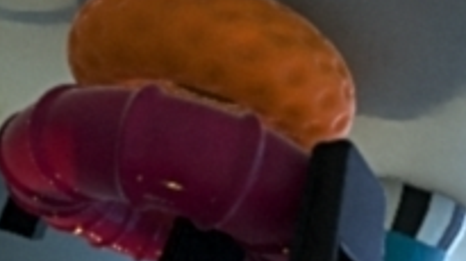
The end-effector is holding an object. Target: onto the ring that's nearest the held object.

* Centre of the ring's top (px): [196, 130]
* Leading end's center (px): [187, 171]
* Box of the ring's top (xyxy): [80, 62, 318, 172]
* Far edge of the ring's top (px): [188, 157]
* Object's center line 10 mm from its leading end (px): [178, 201]
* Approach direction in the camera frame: [0.29, -0.93, 0.22]
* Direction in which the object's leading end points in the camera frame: [0.25, -0.87, 0.42]
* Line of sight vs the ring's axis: 72°
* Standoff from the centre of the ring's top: 14 mm
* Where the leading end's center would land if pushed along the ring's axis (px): [200, 128]

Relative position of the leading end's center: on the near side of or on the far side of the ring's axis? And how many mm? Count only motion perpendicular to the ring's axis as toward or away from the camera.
Hard to tell from this view: probably between 12 mm to the near side and 2 mm to the near side. A closer look or another angle would help.

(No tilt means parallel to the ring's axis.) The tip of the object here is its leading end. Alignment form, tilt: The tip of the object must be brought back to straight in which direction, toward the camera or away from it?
The tip must be brought back 12° toward the camera.
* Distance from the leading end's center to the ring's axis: 3 mm
